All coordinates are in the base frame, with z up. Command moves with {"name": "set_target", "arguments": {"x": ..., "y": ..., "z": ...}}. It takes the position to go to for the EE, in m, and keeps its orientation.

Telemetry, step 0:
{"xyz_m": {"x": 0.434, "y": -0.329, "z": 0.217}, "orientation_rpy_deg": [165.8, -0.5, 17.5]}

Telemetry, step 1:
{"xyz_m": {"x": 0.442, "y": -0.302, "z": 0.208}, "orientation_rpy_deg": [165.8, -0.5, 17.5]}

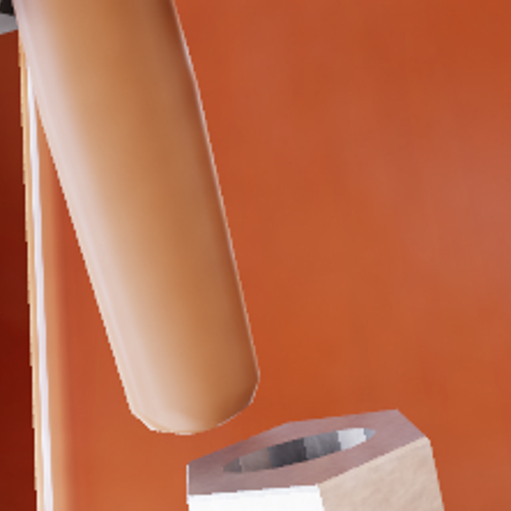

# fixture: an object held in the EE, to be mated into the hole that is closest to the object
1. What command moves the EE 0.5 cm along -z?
{"name": "set_target", "arguments": {"x": 0.442, "y": -0.302, "z": 0.203}}
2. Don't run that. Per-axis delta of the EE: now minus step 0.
{"x": 0.008, "y": 0.027, "z": -0.009}
